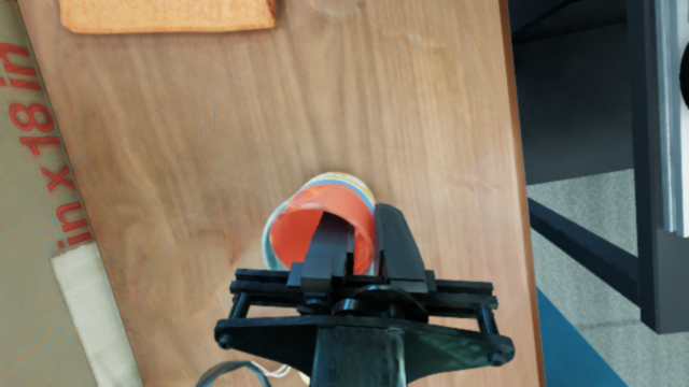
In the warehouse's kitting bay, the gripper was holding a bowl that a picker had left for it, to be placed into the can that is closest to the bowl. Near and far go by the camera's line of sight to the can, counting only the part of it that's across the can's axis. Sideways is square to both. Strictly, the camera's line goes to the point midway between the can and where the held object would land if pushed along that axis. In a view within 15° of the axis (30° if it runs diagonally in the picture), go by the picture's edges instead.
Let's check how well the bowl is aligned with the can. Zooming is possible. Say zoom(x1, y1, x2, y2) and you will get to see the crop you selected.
zoom(150, 20, 510, 380)
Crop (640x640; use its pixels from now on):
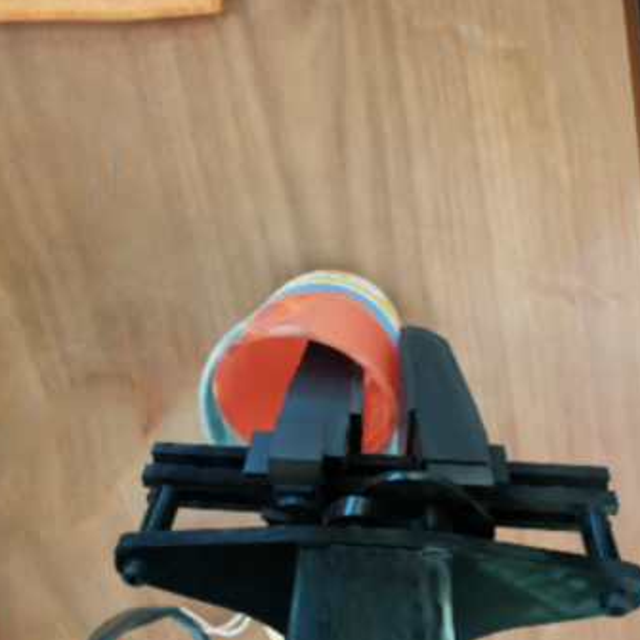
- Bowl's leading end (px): (333, 329)
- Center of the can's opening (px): (300, 410)
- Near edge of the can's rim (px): (340, 323)
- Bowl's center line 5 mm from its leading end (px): (328, 339)
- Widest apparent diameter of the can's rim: 196 px
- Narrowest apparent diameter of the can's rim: 183 px
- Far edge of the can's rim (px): (263, 491)
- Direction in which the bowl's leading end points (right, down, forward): [0.22, -0.57, 0.79]
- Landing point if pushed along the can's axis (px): (336, 322)
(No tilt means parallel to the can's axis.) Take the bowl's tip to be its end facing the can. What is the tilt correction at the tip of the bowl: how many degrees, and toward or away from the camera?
25° away from the camera
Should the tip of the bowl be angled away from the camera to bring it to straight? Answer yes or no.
yes
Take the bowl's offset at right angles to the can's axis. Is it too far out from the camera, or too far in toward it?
Too far in toward the camera, 29.4 mm.
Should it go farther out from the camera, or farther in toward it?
Farther out from the camera, 29.4 mm.
